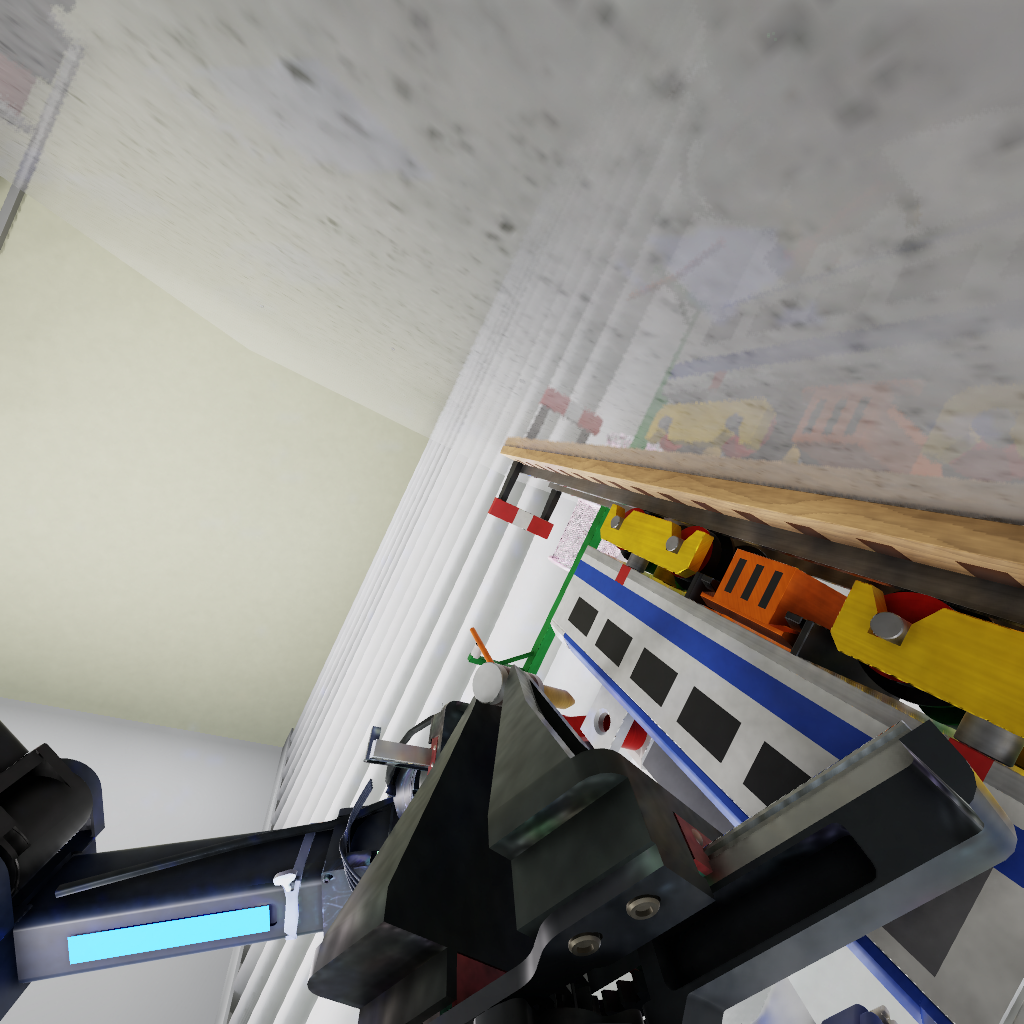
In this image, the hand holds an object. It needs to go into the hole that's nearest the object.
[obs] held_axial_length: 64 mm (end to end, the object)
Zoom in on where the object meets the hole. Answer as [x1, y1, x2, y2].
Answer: [520, 660, 640, 780]
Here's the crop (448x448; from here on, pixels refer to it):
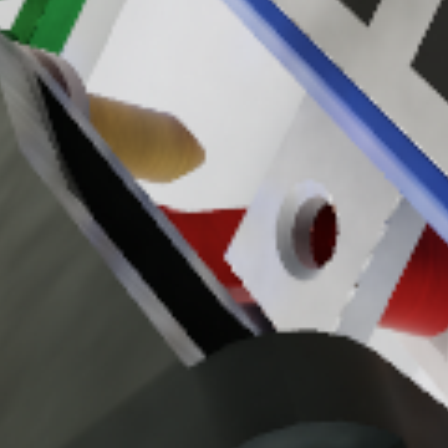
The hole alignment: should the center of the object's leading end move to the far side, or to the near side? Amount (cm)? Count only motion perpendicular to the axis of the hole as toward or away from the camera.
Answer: 0.19 cm to the near side
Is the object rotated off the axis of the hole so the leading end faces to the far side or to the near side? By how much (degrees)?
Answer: 23° to the far side
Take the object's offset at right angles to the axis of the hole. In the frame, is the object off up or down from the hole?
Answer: up
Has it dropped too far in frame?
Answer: No
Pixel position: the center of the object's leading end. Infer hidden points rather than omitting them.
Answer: (194, 155)
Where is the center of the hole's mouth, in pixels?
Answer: (306, 231)
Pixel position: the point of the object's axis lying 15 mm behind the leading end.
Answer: (132, 141)
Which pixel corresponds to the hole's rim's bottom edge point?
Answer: (299, 274)
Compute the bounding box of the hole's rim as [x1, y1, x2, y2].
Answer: [279, 188, 335, 275]
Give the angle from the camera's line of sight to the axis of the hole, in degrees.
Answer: 48
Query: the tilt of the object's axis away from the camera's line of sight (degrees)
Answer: 29
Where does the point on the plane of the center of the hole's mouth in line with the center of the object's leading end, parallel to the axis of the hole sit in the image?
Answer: (303, 188)
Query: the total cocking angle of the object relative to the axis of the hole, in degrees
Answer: 23
